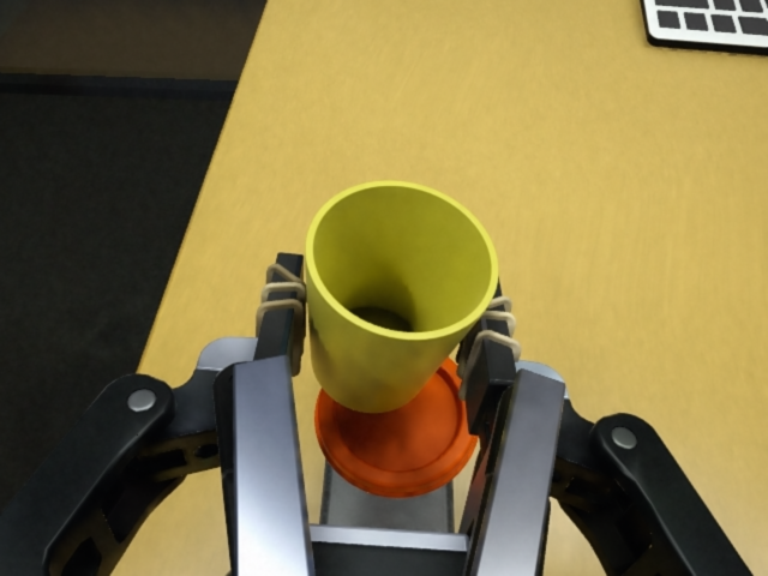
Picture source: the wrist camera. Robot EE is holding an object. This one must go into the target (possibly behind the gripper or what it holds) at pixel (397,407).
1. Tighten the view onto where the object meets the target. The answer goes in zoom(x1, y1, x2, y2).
zoom(90, 120, 510, 540)
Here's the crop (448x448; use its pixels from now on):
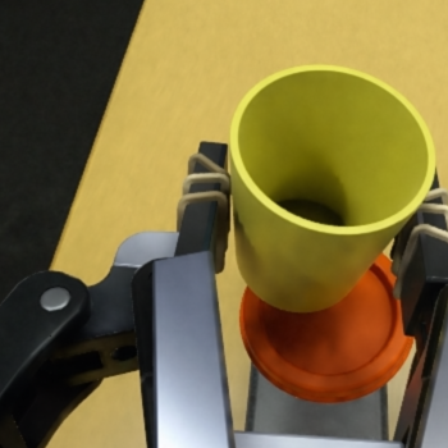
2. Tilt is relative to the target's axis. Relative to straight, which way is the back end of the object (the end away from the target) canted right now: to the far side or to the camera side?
Camera side
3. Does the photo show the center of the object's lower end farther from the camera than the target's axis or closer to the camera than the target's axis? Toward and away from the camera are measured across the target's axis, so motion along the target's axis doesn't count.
farther
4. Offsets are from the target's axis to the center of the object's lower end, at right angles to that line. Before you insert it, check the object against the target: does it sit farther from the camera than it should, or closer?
Farther
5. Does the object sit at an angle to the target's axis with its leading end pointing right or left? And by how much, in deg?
10 deg left
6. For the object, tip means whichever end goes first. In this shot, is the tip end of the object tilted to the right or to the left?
It's tilted to the left.
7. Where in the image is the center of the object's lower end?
(299, 253)
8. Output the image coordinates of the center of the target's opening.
(328, 306)
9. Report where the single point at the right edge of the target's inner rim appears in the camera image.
(397, 305)
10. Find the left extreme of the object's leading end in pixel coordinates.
(235, 249)
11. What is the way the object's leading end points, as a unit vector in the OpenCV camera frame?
[-0.16, 0.55, 0.82]
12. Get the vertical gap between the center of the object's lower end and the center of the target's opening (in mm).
11.1
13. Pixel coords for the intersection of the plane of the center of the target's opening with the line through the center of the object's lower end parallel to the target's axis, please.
(299, 271)
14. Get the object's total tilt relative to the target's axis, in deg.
10
